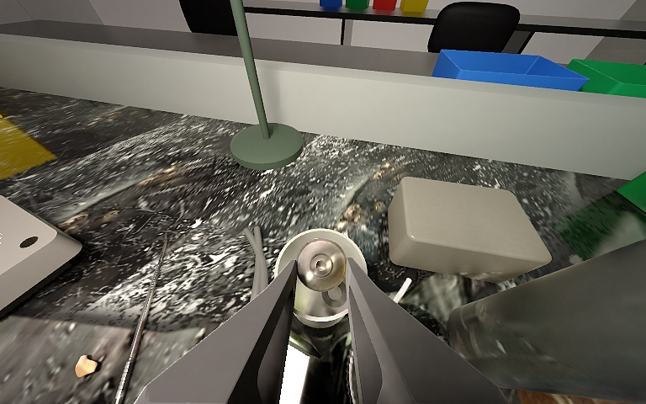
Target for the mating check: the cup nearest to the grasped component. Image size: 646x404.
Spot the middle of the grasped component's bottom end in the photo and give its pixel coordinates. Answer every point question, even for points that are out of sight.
(321, 263)
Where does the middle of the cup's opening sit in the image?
(321, 267)
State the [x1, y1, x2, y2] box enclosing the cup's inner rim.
[277, 230, 364, 317]
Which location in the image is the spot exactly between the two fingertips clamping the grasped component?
(321, 266)
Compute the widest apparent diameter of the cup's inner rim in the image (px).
87 px
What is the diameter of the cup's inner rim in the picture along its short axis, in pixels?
86 px
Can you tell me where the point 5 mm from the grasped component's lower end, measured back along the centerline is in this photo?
(321, 264)
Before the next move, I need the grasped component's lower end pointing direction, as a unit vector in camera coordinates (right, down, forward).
[0.00, 0.12, 0.99]
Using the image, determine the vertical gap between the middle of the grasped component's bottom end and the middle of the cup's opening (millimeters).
8.8 mm
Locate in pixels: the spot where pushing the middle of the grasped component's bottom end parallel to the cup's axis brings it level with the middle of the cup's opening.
(321, 268)
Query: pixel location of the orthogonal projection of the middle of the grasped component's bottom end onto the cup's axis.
(321, 262)
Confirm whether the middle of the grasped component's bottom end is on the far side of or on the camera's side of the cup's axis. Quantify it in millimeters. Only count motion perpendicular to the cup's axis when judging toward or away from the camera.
Camera's side, 0.5 mm
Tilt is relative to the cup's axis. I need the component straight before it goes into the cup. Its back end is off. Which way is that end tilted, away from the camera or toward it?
Toward the camera.
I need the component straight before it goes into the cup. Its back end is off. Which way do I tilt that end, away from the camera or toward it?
Away from the camera.
